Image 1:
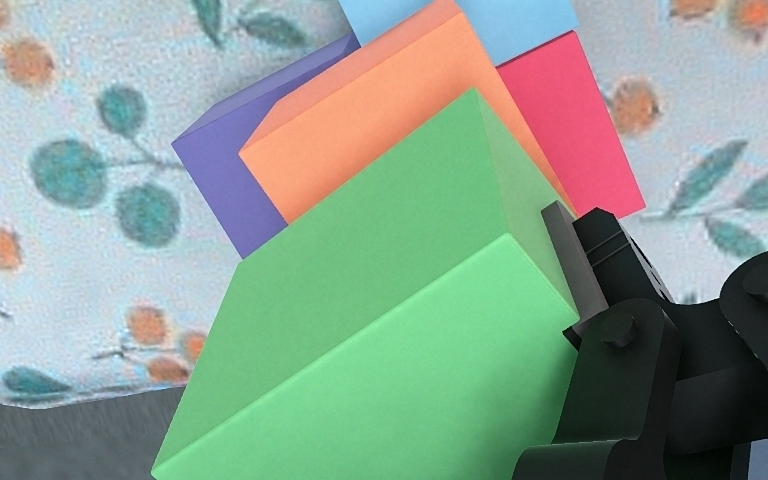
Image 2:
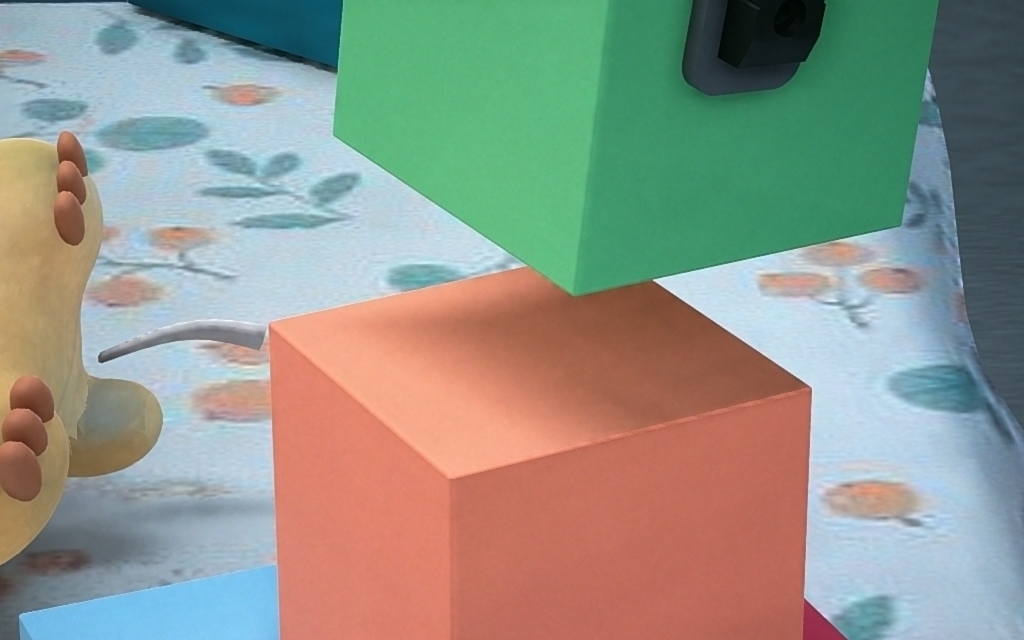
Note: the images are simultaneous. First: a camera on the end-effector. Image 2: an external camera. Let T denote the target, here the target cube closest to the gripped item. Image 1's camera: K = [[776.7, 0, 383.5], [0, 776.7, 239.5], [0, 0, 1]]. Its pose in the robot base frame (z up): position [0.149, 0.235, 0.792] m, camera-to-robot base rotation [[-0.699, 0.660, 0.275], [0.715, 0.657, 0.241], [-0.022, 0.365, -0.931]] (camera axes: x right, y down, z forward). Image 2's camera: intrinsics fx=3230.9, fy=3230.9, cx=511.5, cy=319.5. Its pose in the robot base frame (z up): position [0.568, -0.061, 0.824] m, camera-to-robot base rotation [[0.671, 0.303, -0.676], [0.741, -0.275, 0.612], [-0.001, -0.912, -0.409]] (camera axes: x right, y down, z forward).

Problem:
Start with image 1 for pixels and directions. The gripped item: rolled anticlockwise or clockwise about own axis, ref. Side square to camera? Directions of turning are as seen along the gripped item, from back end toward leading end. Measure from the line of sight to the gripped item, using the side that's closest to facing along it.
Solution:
Anticlockwise
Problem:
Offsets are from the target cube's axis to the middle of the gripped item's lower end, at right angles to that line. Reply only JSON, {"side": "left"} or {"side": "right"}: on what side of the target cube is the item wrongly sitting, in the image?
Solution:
{"side": "right"}
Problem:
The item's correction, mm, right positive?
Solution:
-4.5 mm
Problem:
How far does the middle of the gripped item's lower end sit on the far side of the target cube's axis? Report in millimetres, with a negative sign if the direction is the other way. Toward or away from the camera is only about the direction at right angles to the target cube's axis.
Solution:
13.8
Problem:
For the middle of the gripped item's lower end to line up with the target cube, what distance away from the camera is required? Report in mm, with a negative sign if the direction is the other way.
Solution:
-13.8
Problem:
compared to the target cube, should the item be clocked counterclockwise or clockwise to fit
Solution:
clockwise
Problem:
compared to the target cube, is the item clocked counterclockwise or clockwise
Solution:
counterclockwise
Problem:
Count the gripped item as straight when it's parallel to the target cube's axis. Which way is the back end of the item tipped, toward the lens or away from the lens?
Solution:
Away from the lens
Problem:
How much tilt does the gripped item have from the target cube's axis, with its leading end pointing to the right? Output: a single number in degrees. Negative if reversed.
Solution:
1
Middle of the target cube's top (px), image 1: (415, 193)
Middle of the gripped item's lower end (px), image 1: (440, 284)
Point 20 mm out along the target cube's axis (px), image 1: (416, 218)
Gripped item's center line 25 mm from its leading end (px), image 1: (444, 343)
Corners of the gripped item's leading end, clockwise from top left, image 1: (236, 264), (473, 84), (643, 304), (414, 440)
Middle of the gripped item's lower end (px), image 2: (613, 181)
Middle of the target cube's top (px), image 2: (534, 352)
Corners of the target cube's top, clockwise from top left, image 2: (264, 319), (607, 245), (816, 387), (448, 477)
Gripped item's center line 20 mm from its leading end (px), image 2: (627, 72)
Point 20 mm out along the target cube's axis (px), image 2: (534, 246)
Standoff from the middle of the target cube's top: 30.0 mm
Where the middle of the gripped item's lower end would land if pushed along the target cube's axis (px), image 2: (611, 340)
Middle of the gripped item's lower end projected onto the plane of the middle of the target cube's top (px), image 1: (435, 239)
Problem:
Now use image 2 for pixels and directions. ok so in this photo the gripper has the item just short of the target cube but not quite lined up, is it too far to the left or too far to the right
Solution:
too far to the right
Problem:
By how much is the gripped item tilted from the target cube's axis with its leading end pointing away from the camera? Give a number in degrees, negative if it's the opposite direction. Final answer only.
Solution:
1
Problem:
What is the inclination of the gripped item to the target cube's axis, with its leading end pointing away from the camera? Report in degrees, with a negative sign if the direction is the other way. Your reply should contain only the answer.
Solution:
1
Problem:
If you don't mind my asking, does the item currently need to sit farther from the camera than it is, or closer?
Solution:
closer
